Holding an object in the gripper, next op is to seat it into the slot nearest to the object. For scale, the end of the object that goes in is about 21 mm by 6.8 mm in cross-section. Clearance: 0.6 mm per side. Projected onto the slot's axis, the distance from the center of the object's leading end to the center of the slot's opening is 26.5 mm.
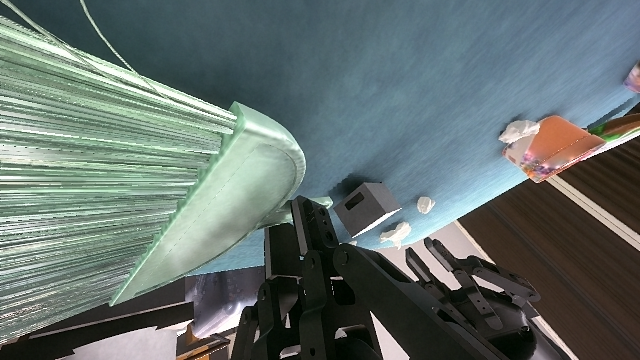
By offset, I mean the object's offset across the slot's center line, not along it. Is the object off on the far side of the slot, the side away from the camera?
Yes

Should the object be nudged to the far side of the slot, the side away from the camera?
No

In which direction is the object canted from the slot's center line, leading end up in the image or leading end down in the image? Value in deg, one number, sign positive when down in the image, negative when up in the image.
-1

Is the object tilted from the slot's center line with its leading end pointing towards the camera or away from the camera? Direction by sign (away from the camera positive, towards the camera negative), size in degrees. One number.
4

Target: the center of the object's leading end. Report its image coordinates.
(327, 204)

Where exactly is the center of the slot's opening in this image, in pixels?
(354, 201)

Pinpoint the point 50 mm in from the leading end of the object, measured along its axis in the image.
(292, 211)

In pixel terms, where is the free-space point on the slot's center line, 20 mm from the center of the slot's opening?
(344, 202)

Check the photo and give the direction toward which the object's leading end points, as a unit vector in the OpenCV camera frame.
[0.51, 0.02, 0.86]

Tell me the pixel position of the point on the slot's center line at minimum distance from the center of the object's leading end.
(341, 203)

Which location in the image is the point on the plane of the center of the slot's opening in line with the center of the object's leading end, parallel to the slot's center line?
(340, 202)
